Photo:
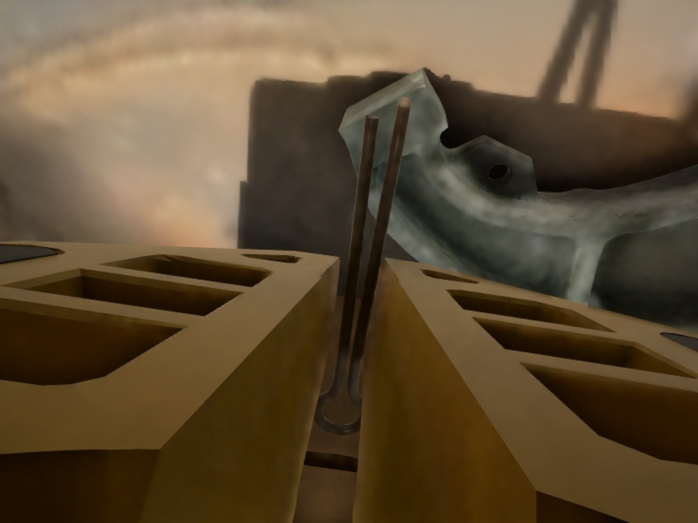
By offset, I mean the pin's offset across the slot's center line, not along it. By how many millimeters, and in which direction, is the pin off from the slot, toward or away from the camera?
2.8 mm toward the camera

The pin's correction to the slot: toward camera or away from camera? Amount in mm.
Away from camera, 2.8 mm.

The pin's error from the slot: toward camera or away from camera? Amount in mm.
Toward camera, 2.8 mm.
